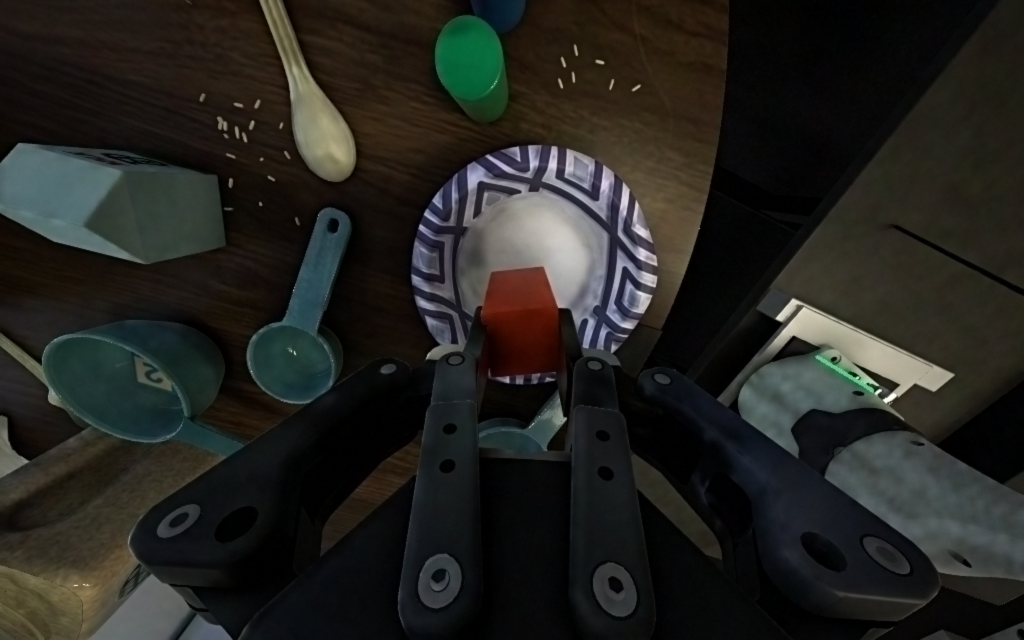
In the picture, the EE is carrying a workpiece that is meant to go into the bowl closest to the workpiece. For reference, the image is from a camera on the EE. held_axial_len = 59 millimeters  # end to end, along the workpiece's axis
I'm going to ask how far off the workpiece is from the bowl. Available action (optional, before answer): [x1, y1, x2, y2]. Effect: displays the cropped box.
[320, 30, 750, 460]
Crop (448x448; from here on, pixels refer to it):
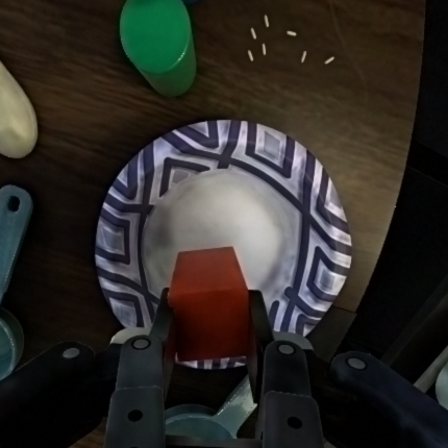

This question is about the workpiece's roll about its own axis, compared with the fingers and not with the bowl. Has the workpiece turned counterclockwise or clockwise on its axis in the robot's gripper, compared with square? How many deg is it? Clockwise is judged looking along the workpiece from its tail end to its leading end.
8.2° counterclockwise

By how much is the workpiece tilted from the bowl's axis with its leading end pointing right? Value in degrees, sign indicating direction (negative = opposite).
-1.4

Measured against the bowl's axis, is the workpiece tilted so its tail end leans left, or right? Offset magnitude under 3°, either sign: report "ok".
ok
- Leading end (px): (208, 275)
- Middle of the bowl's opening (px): (220, 264)
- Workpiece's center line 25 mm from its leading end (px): (209, 292)
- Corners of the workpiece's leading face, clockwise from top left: (177, 251), (233, 245), (237, 297), (184, 302)
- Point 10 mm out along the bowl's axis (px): (220, 269)
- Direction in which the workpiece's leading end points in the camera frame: [0.00, -0.41, 0.91]
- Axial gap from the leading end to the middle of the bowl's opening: 20 mm
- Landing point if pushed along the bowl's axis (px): (208, 263)
